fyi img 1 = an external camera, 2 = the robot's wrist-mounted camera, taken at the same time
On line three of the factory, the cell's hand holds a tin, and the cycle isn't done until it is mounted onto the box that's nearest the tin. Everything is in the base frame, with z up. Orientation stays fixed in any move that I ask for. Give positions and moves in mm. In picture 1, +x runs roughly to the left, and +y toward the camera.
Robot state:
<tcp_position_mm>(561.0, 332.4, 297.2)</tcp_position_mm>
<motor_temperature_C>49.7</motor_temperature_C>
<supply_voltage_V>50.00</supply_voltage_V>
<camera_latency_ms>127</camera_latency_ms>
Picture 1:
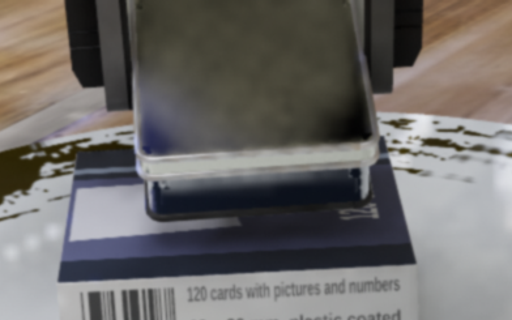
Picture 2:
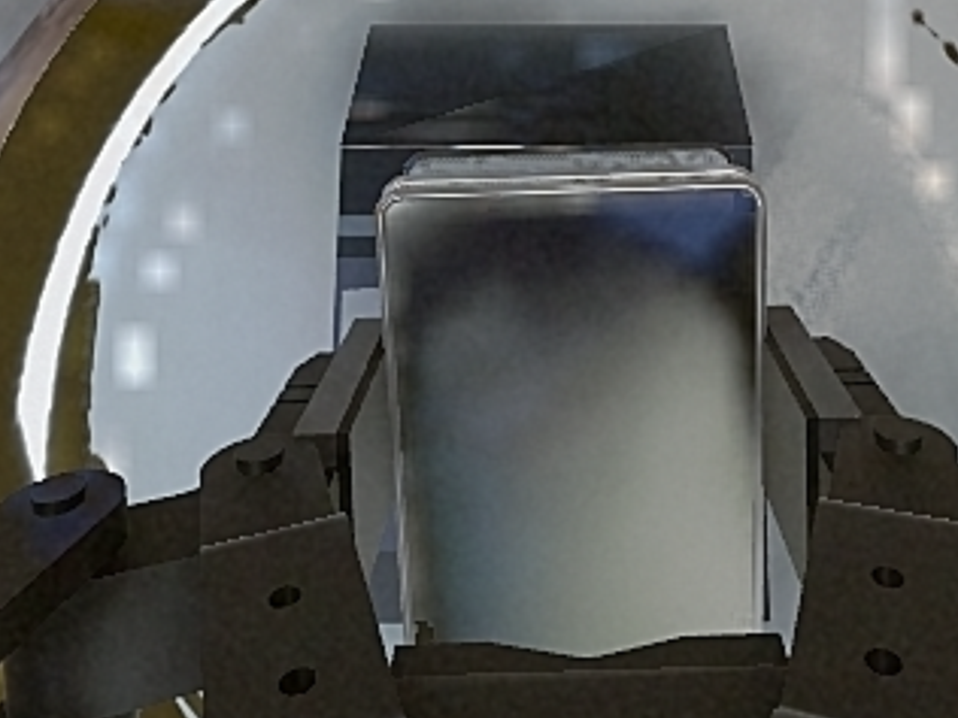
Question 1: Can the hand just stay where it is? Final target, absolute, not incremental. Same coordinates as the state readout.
(561.0, 332.4, 297.2)
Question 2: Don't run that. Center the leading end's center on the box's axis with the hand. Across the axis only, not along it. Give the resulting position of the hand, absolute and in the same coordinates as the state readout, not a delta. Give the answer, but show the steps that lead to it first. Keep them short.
Now at (561.0, 332.4, 297.2)
Move by (4.7, 5.3, 0.0)
x: 561.0 + 4.7 = 565.7
y: 332.4 + 5.3 = 337.7
z: 297.2 + 0.0 = 297.2
Answer: (565.7, 337.7, 297.2)
